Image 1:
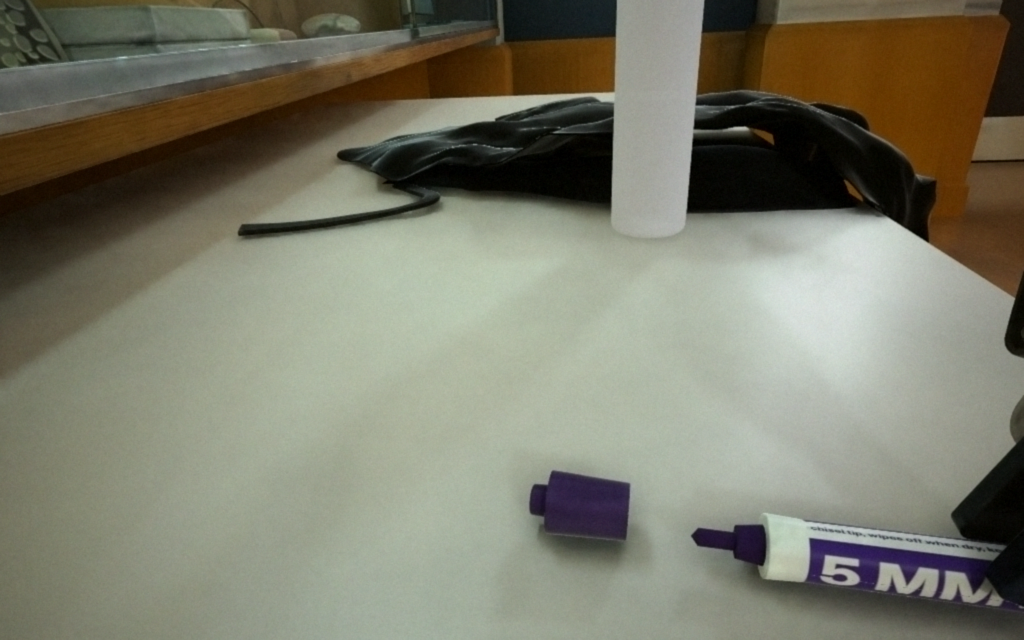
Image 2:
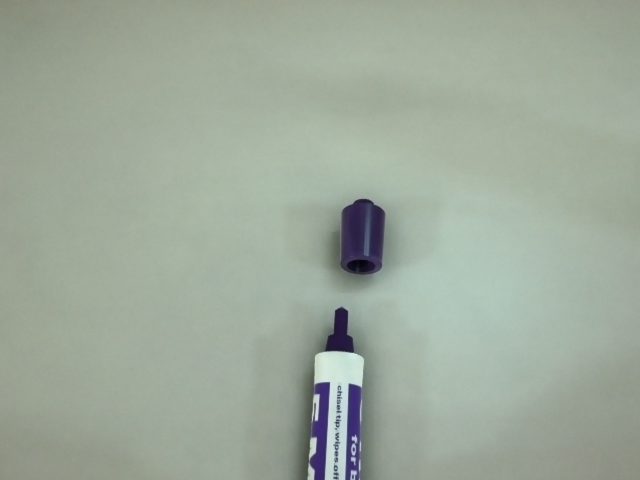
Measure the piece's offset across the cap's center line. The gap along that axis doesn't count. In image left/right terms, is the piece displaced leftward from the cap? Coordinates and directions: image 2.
Yes
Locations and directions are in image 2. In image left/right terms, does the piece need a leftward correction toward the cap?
No
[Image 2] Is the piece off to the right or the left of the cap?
It's off to the left.
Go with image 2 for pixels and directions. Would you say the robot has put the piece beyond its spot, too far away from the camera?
No
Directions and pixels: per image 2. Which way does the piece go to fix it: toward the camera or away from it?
Away from the camera, 0.6 mm.
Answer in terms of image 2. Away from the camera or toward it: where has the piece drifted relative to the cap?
Toward it
